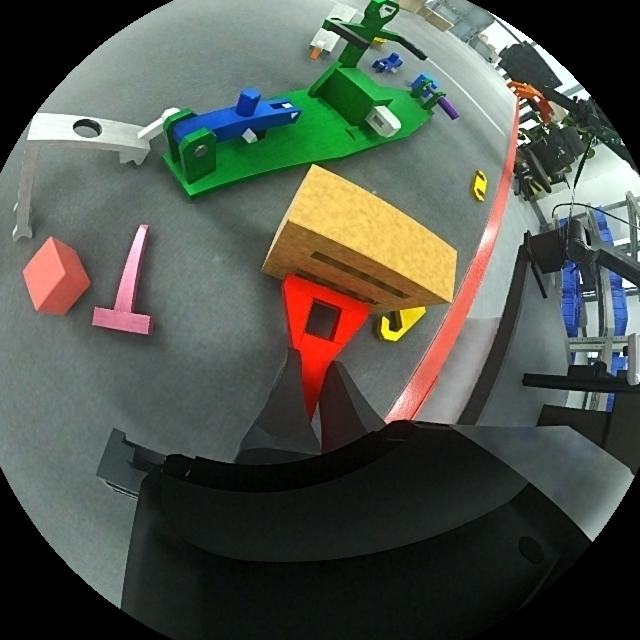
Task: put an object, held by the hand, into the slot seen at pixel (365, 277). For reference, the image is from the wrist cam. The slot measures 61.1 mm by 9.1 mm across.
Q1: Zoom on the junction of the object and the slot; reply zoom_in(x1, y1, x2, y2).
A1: zoom_in(180, 230, 420, 470)
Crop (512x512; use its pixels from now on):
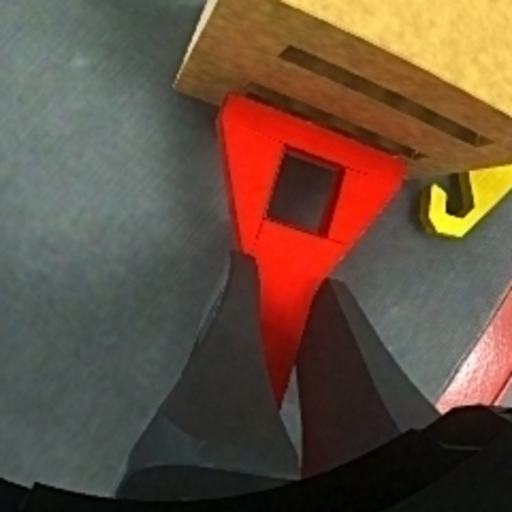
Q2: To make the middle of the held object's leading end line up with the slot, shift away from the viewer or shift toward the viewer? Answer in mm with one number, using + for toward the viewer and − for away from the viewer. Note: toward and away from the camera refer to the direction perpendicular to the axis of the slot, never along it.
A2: 30.5
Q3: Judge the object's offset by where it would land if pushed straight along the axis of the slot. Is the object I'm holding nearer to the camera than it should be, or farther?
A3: It's farther than it should be.
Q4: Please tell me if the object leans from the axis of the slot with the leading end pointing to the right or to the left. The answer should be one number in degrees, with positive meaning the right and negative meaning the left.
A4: 0
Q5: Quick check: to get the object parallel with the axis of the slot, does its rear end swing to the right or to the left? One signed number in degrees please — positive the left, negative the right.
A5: 0
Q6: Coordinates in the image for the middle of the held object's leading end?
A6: [319, 129]
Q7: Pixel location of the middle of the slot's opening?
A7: [395, 101]
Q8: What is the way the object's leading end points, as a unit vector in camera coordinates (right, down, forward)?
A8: [0.27, -0.95, 0.16]
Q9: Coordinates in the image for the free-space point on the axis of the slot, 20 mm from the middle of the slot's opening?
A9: [375, 177]
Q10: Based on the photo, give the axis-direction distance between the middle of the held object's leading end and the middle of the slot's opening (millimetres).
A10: 3.4
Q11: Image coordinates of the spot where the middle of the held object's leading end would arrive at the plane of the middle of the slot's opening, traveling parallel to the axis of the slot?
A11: [322, 119]
